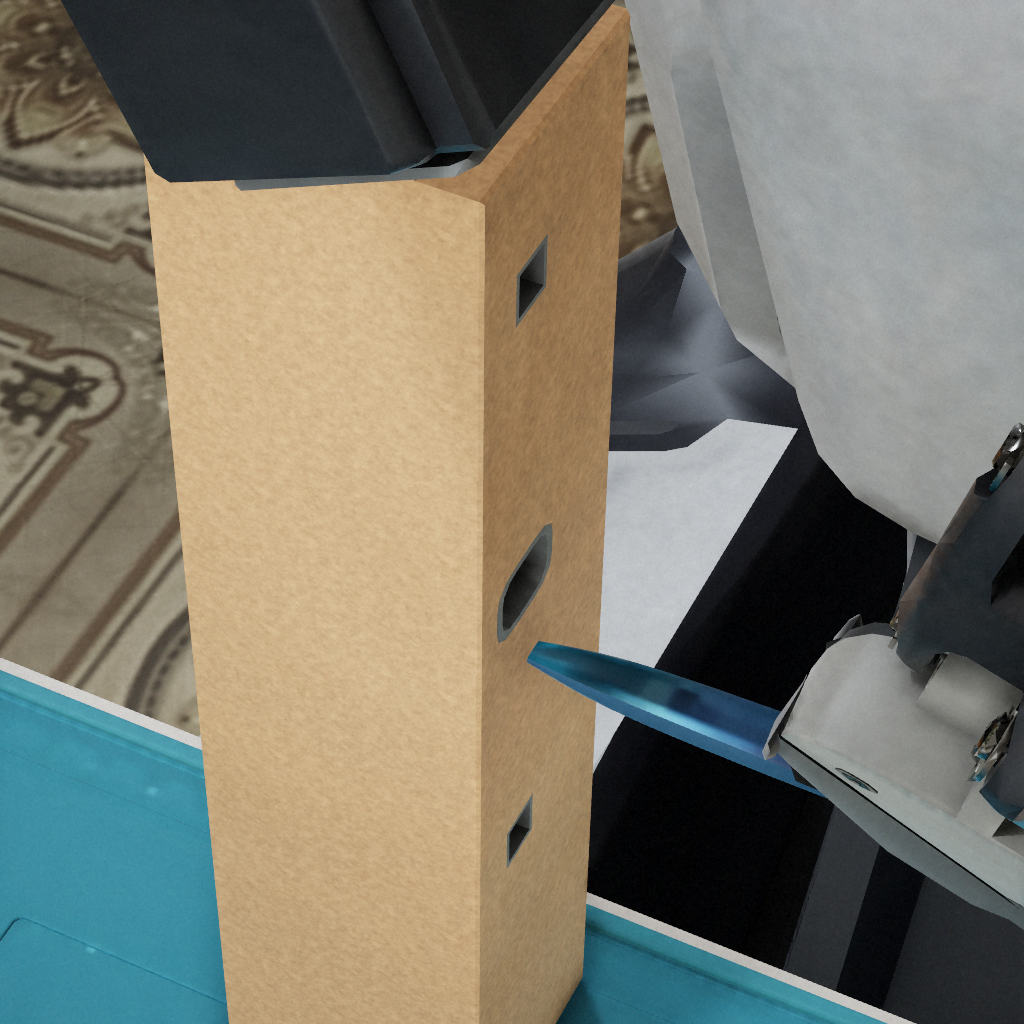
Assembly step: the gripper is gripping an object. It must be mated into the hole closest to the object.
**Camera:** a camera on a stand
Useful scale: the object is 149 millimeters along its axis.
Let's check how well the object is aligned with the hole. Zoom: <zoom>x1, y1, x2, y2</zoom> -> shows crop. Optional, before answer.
<zoom>460, 490, 810, 840</zoom>
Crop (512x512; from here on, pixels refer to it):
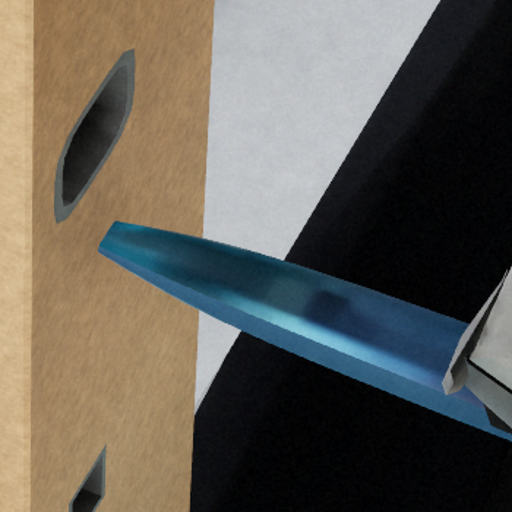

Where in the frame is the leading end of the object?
(107, 236)

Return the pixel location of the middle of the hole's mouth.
(95, 135)

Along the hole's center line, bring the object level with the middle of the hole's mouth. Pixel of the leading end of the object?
(66, 221)

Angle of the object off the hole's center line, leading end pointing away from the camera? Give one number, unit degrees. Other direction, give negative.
0.5

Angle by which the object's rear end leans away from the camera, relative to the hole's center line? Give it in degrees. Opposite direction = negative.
-0.5
